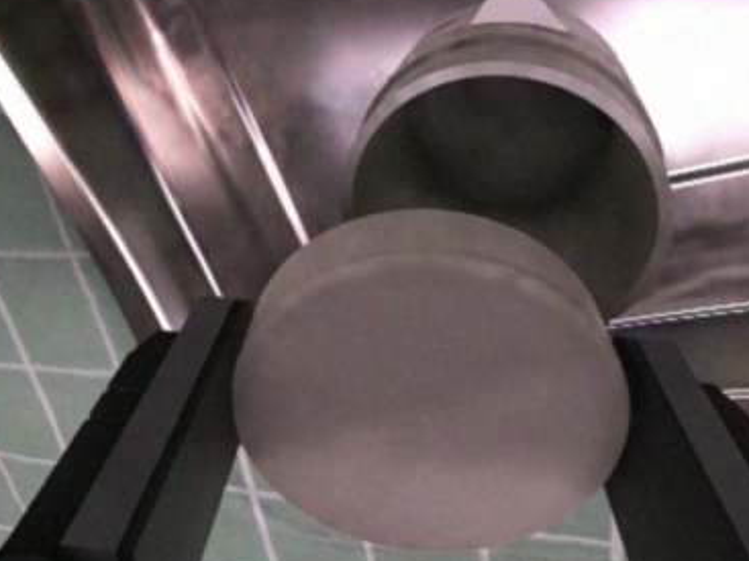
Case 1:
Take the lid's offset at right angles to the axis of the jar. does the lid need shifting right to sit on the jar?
yes

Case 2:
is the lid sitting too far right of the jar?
no

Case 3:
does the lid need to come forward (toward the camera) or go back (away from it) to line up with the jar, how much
forward, 23.7 mm

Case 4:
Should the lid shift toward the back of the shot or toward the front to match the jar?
Toward the front

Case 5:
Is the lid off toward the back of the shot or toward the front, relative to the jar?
Toward the back

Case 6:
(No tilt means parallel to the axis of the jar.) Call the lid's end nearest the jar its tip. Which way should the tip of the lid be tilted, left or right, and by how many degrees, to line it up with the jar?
Right, 10 degrees

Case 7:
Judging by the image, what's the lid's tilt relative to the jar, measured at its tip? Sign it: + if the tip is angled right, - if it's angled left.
-10°

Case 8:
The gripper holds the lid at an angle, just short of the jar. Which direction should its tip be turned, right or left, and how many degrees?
Right, 10 degrees
